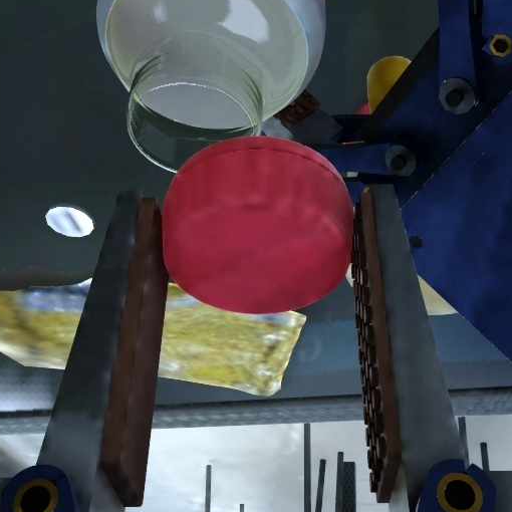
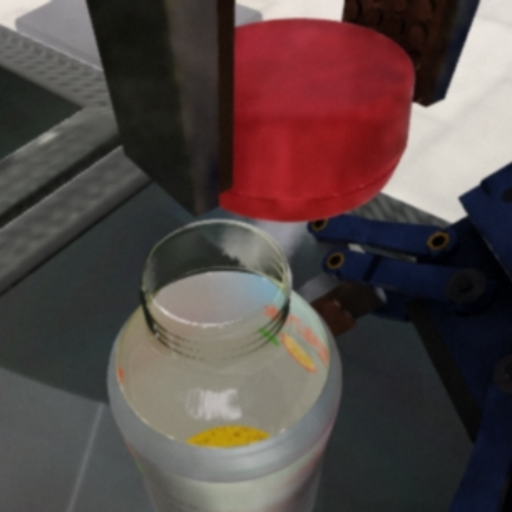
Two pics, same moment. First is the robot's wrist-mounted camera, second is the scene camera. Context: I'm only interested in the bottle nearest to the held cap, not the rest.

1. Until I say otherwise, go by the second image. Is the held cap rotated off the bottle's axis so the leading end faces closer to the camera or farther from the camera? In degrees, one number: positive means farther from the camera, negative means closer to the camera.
-4
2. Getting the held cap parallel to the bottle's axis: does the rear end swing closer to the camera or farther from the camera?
closer
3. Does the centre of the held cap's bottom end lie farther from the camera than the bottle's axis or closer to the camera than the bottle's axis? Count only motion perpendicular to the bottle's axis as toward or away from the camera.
farther
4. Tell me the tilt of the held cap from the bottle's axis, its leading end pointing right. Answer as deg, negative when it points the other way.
-2
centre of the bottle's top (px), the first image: (191, 132)
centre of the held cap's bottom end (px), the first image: (258, 198)
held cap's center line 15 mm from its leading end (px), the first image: (257, 253)
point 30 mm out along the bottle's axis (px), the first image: (171, 235)
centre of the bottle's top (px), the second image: (213, 269)
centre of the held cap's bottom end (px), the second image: (285, 161)
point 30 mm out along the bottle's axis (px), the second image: (201, 141)
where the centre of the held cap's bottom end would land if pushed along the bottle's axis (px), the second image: (281, 235)
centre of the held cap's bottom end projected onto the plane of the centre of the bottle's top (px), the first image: (264, 137)
